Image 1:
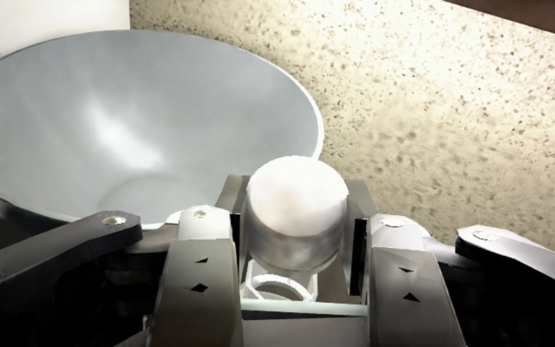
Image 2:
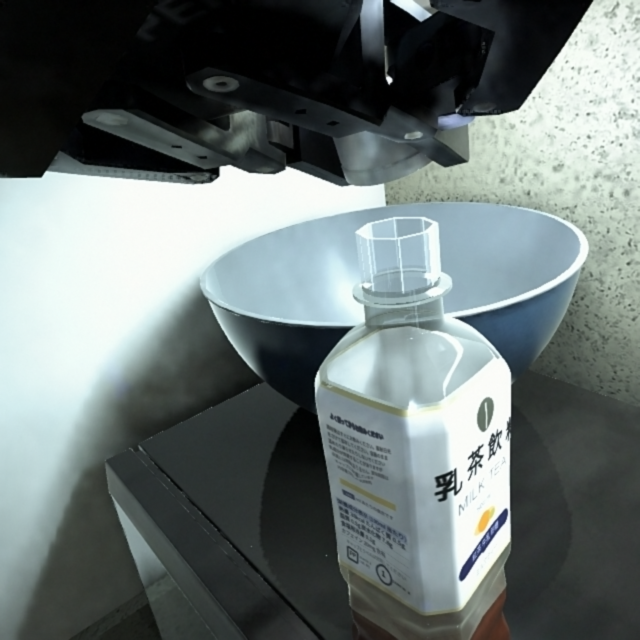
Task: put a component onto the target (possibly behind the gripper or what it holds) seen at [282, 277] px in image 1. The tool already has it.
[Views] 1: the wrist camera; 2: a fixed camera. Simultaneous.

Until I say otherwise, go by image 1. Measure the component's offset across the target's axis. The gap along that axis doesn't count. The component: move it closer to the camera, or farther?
Closer

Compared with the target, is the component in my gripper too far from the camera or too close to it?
It's too far from the camera.

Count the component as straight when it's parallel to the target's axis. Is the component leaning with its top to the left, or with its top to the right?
Top to the left

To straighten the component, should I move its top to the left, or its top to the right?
Top to the right

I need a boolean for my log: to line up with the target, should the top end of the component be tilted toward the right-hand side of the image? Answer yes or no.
yes

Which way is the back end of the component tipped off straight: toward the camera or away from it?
The back end is tipped toward the camera.
